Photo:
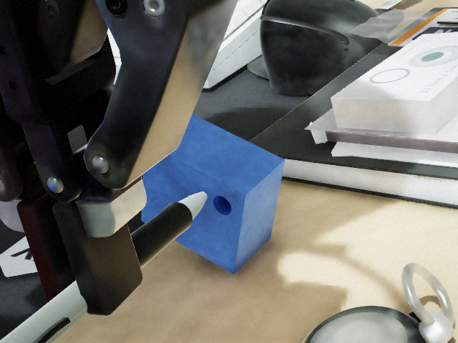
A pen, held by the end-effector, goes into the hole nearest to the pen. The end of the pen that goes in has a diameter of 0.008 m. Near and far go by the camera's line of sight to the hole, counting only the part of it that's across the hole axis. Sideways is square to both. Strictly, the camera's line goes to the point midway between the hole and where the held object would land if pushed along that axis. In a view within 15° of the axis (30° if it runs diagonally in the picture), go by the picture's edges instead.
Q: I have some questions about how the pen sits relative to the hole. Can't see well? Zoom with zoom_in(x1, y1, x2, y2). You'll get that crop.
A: zoom_in(110, 120, 240, 250)
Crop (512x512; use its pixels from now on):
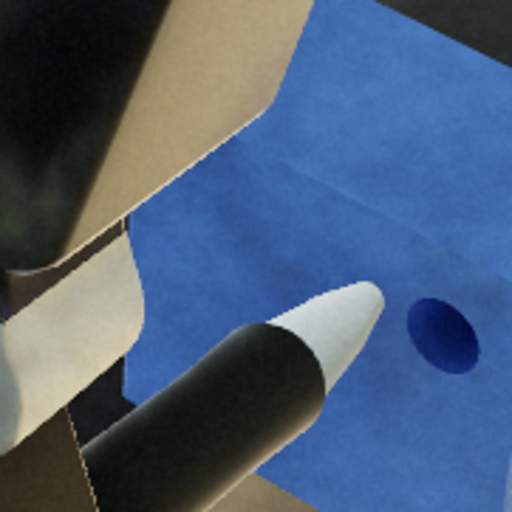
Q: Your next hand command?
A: Tilt the pen's tail end 10.5° away from the camera, pivoting on its leading end. Shift the pen 8 mm down in the image and 1 mm toward the camera. Then guide it straight in.
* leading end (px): (368, 298)
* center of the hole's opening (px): (442, 336)
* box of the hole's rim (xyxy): [406, 297, 479, 374]
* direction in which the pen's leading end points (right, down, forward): [0.47, -0.38, 0.80]
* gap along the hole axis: 3 mm
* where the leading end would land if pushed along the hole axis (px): (387, 282)
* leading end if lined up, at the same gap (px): (424, 352)
